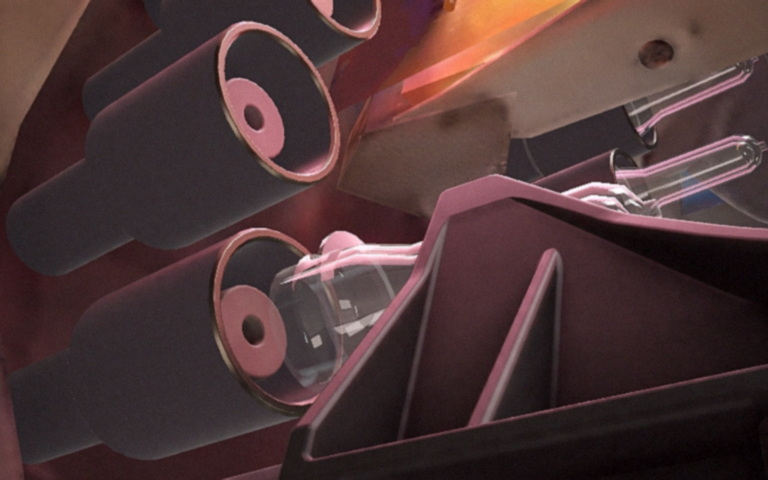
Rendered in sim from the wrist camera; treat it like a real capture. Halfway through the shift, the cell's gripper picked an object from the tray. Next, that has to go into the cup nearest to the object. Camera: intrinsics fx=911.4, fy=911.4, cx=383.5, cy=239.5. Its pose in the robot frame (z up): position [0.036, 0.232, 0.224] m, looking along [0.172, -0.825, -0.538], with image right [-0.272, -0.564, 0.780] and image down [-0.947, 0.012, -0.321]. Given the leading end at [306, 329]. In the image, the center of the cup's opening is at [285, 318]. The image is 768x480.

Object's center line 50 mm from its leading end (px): [545, 246]
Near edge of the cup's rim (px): [229, 338]
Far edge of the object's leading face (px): [333, 318]
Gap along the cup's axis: 5.5 mm
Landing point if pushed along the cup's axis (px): [285, 337]
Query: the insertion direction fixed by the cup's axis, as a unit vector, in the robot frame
[0.00, 0.00, -1.00]
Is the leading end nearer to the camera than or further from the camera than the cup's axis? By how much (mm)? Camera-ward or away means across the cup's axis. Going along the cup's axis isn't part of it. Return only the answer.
Nearer, 1.9 mm
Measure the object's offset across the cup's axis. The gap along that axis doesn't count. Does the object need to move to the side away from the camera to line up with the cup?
Yes
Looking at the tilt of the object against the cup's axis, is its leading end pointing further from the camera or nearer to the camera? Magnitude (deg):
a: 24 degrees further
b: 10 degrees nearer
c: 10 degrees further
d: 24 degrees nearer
b
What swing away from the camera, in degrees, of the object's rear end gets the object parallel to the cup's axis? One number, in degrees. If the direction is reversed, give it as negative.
-10
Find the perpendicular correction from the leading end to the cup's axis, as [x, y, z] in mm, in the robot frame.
[3.7, -1.4, 0.0]
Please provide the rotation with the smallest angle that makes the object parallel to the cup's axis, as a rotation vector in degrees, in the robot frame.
[-10, -1, 0]
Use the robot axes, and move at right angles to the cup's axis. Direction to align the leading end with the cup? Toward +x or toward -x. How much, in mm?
+x, 3.7 mm
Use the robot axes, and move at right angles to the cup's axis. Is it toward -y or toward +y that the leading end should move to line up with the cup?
-y
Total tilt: 10 degrees
